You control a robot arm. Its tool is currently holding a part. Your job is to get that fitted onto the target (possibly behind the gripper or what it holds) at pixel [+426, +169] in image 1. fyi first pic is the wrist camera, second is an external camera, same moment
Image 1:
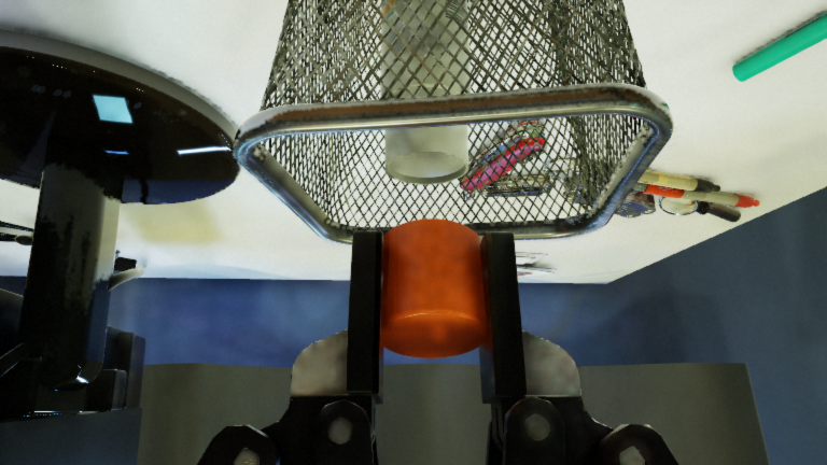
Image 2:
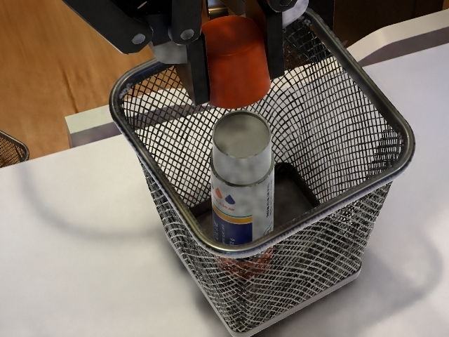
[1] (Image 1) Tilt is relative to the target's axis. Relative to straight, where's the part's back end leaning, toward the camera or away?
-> It's leaning toward the camera.

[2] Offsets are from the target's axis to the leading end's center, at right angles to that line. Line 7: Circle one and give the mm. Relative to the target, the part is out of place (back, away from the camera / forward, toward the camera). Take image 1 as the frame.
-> Forward, toward the camera, 5.3 mm

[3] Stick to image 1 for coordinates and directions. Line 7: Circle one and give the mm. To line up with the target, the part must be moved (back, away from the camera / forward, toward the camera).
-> Back, away from the camera, 5.3 mm
